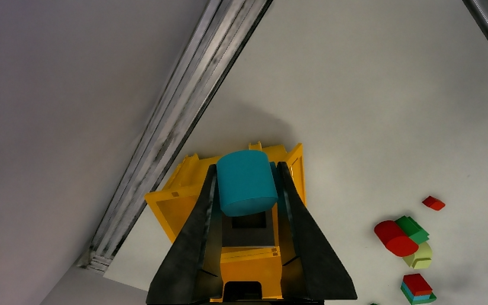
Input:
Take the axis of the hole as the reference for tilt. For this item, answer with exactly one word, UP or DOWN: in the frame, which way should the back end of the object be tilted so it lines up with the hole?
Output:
UP

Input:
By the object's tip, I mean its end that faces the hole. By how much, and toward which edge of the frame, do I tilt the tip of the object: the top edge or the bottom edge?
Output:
5° toward the bottom edge

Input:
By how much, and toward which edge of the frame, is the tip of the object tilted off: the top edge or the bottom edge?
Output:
5° toward the top edge

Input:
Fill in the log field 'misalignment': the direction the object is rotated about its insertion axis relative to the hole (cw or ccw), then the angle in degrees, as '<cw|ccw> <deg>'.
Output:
ccw 9

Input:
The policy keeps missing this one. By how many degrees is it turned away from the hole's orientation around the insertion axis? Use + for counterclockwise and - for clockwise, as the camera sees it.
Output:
9°

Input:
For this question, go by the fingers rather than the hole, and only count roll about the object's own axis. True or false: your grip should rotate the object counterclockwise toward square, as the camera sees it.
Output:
False

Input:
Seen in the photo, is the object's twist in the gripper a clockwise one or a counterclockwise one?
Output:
It's a counterclockwise twist.

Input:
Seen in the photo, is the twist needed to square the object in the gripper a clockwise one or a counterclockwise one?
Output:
It's a clockwise twist.
